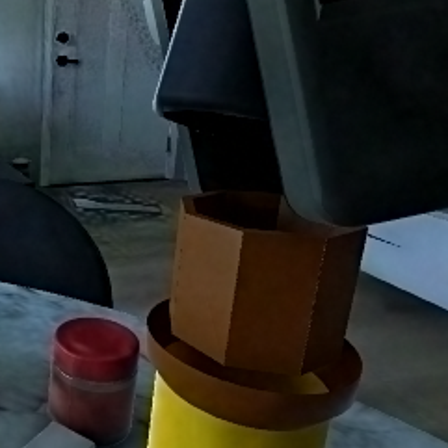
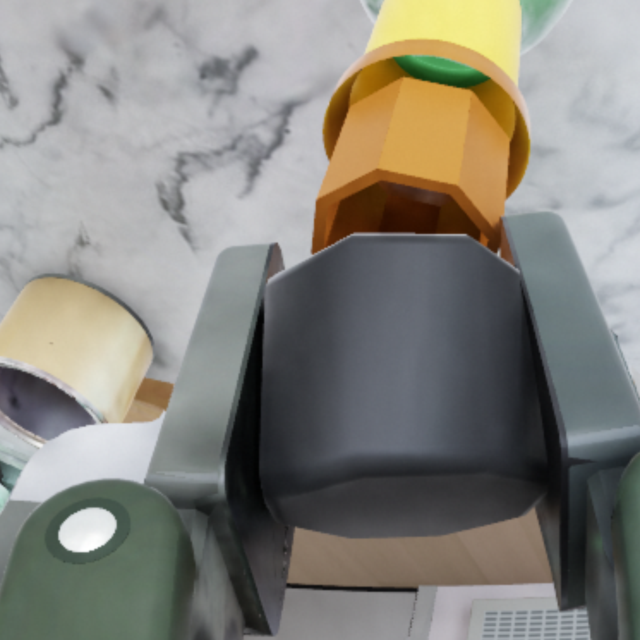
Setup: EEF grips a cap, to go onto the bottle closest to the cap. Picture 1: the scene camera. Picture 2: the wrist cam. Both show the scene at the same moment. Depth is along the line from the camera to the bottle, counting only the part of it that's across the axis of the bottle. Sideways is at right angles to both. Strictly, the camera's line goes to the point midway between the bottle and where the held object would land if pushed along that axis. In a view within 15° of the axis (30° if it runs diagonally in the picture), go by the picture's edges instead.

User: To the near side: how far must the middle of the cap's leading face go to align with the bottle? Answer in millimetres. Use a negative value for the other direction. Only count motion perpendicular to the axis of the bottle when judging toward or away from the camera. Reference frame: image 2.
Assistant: -3.1

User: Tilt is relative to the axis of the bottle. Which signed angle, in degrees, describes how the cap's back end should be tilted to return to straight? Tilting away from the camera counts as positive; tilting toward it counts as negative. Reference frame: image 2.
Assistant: -11°

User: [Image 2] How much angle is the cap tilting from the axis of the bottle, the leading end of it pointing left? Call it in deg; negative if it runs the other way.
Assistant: 14
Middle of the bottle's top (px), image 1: [265, 210]
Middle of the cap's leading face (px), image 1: [250, 132]
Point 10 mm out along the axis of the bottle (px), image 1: [277, 135]
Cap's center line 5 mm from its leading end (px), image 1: [262, 94]
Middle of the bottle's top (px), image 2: [403, 247]
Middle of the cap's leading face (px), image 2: [396, 297]
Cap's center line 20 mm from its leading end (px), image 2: [407, 495]
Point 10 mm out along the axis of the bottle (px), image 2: [387, 314]
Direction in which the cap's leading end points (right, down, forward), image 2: [-0.02, -0.77, 0.64]
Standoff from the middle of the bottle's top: 10.3 mm
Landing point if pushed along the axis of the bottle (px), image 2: [411, 228]
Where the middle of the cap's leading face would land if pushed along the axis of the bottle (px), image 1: [239, 207]

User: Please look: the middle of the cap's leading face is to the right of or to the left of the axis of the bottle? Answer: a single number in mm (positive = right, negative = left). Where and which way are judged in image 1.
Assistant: -3.1

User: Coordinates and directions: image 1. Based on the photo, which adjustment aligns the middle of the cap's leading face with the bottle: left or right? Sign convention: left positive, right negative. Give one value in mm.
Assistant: -3.1
